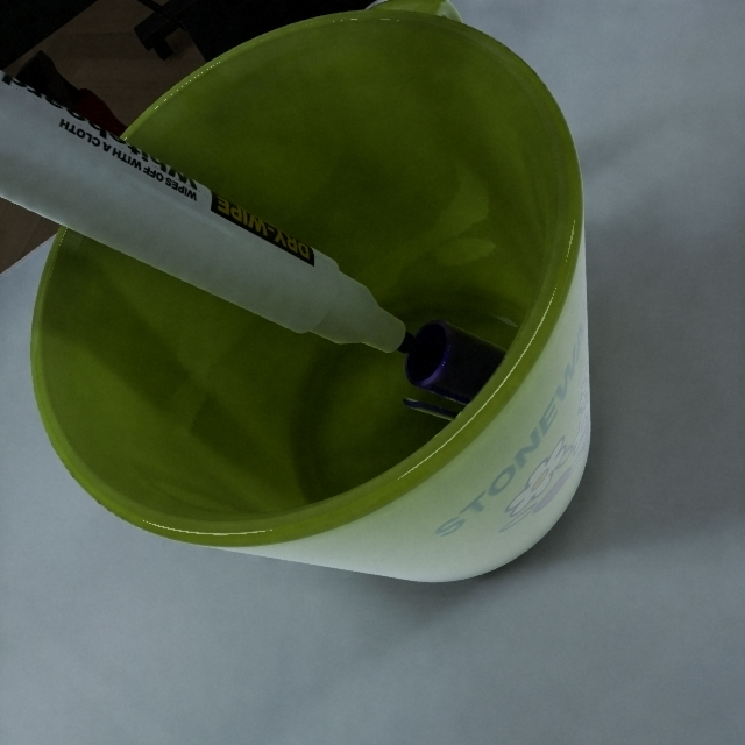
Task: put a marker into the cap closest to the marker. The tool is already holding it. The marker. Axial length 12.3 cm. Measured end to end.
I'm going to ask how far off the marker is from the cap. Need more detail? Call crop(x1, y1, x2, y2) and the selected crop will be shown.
crop(320, 270, 510, 460)
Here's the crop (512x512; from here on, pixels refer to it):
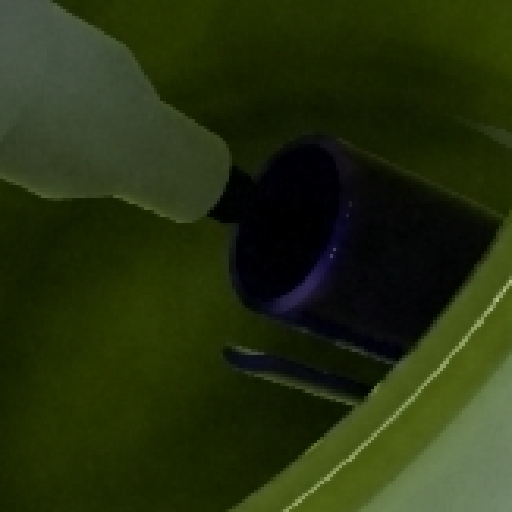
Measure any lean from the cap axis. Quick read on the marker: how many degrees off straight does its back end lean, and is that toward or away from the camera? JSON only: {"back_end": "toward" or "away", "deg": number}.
{"back_end": "toward", "deg": 8.0}
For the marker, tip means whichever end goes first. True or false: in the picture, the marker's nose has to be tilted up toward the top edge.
True
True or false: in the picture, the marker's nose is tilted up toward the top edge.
False
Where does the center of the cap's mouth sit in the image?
(286, 221)
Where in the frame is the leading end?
(263, 213)
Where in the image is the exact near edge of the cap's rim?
(330, 240)
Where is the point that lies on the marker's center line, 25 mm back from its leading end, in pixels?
(20, 88)
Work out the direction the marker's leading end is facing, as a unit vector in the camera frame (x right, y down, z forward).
[0.73, 0.32, 0.61]
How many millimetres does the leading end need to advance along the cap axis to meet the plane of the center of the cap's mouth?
2.4 mm
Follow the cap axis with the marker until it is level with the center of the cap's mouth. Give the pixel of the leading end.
(286, 222)
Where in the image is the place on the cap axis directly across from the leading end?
(262, 212)
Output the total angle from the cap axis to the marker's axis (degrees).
8.7°
